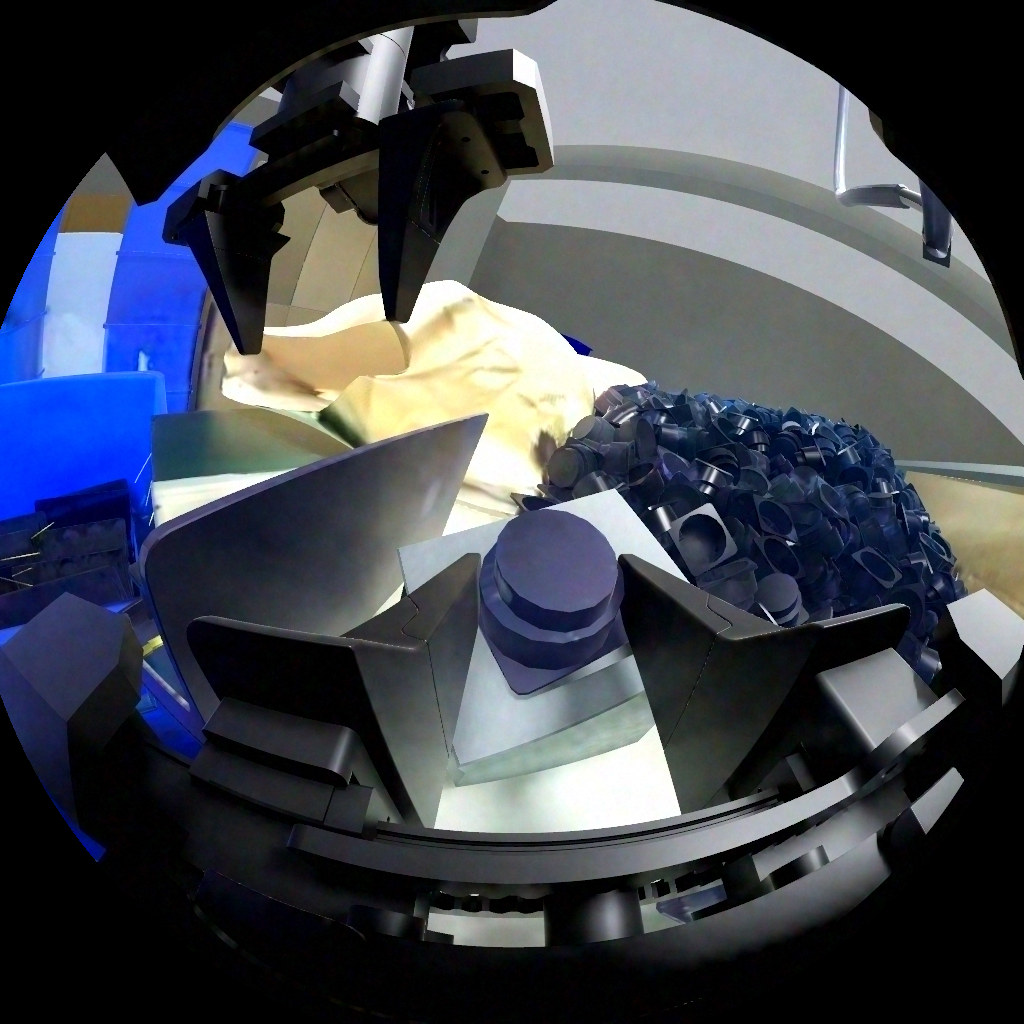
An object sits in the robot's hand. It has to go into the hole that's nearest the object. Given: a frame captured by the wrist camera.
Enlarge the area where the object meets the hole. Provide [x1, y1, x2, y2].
[380, 370, 780, 770]
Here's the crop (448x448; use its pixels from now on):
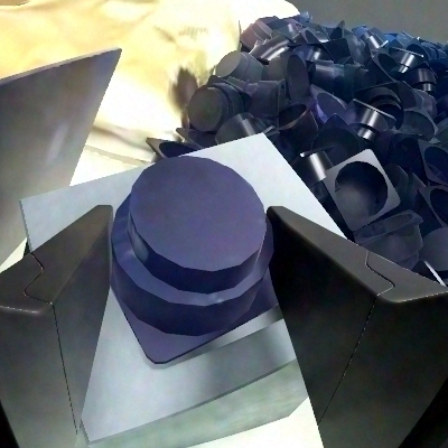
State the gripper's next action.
Turn the object 5° clockwise, as seen from its rear end. Shift the object 2.8 mm to the right and 2.1 mm away from the viewer. Then guide it straight in.
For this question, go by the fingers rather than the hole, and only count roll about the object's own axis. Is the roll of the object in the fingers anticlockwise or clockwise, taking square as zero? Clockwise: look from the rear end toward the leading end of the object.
Anticlockwise
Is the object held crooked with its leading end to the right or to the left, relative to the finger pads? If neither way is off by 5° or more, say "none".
none
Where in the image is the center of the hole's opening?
x=197, y=268
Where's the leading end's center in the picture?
x=187, y=271
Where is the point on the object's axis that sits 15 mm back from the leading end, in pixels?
x=192, y=241
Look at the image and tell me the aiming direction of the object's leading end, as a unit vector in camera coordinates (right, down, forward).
[-0.01, 0.71, 0.70]
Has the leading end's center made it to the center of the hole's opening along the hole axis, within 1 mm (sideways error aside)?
Yes
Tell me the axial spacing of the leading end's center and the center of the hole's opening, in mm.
0.9
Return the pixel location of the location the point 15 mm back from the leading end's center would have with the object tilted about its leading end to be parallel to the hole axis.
x=191, y=242
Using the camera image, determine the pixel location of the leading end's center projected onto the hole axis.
x=197, y=266
